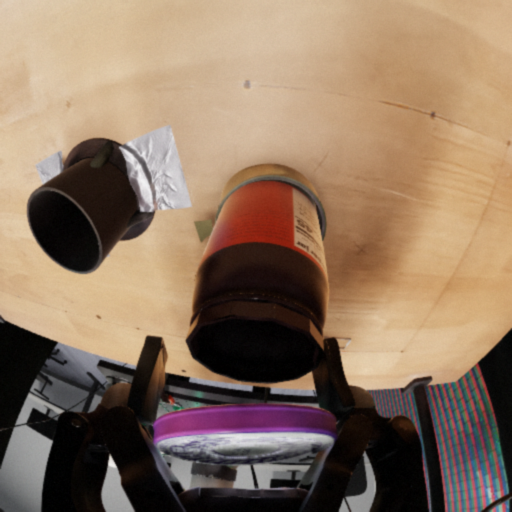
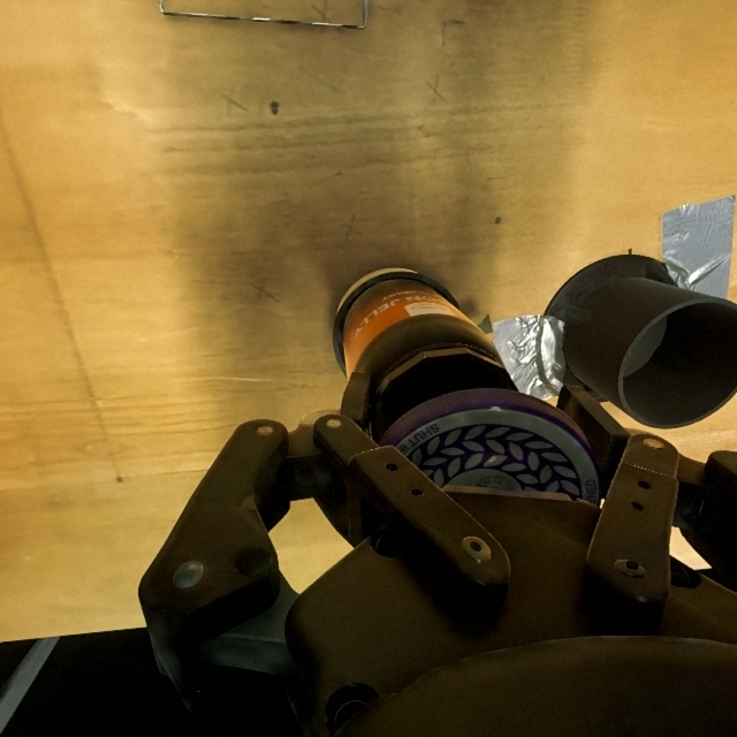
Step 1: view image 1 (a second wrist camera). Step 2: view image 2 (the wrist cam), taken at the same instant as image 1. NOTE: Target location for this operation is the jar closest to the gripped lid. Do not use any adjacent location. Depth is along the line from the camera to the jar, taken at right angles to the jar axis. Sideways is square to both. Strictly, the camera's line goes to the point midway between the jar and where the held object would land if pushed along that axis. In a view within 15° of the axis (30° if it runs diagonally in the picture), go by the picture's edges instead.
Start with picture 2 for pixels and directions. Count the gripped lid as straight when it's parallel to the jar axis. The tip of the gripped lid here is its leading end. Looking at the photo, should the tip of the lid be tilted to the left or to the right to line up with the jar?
To the left.
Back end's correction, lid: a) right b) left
a
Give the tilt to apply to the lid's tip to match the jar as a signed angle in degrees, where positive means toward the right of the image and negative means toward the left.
-9.3°
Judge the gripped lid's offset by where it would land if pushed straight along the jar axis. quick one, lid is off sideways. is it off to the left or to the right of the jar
to the left
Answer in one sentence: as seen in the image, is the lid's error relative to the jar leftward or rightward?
Its error is leftward.
